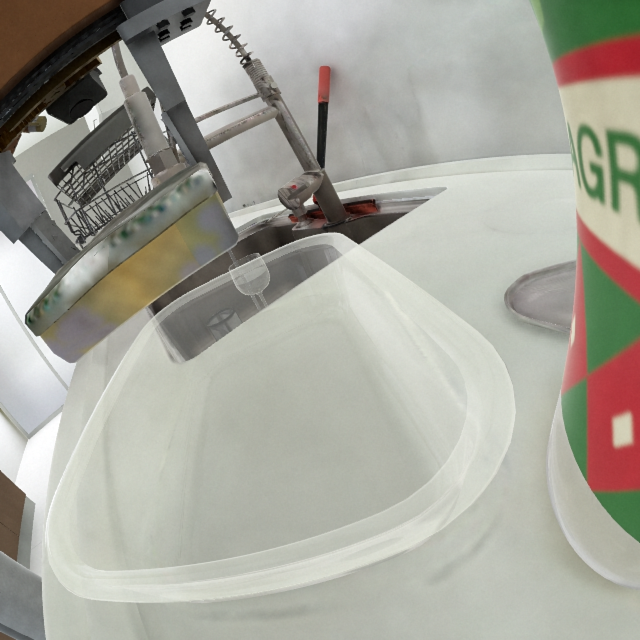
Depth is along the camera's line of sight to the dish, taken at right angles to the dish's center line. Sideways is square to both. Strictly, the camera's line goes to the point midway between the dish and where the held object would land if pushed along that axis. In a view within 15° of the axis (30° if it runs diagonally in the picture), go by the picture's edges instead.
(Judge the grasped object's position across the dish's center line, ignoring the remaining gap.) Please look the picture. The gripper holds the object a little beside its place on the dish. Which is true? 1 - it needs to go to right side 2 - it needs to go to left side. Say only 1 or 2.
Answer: 1
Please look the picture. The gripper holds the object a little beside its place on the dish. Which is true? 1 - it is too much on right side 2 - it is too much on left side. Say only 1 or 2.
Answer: 2
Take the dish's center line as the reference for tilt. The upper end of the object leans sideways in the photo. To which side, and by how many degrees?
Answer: Left, 7°
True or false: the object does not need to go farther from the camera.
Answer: True
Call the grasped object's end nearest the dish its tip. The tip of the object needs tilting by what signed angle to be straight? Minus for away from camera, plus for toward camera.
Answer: +8°
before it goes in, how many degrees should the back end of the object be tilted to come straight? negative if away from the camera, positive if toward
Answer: -8°
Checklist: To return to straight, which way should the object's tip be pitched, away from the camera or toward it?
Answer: The tip should be pitched 8° toward the camera.
